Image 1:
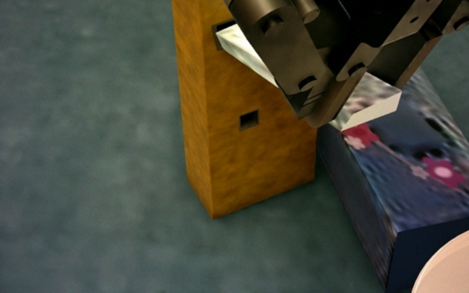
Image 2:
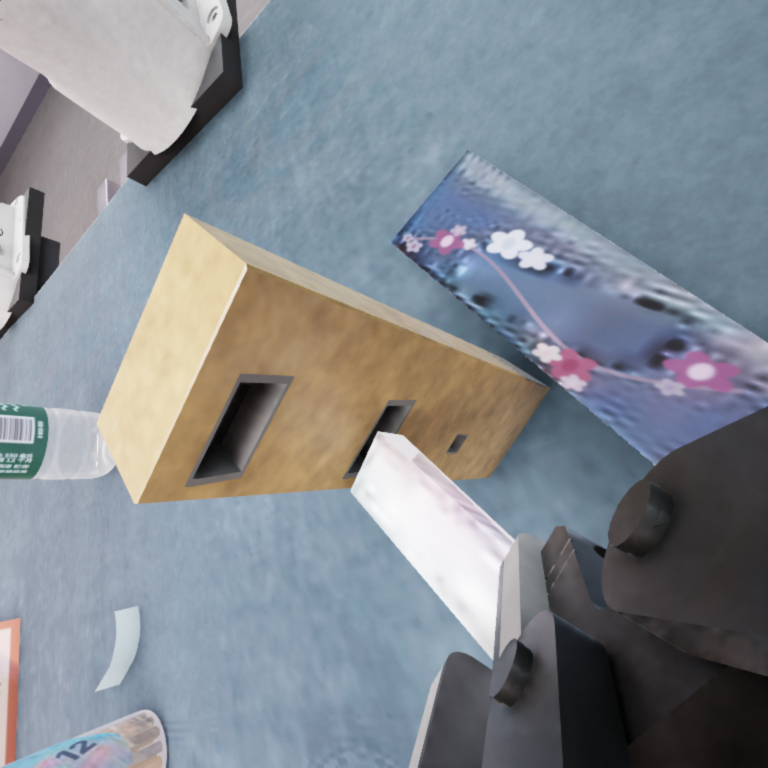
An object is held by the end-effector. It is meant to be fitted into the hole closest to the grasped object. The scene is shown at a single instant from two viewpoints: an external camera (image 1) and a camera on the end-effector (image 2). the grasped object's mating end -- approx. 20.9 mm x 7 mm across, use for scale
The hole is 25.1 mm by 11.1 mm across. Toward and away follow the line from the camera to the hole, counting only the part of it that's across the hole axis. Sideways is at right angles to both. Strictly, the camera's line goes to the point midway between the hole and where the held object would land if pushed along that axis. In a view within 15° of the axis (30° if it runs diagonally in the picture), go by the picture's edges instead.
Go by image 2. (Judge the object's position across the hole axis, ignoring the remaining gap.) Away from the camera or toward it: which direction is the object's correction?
Away from the camera.
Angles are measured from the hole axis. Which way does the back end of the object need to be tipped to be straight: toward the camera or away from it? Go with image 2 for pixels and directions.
The back end needs to be tipped away from the camera.
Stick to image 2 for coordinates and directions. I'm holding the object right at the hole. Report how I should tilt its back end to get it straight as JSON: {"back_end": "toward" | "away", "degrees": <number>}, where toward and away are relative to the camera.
{"back_end": "away", "degrees": 16}
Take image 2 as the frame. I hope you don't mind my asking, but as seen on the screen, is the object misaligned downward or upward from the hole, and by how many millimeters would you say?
Downward, 6 mm
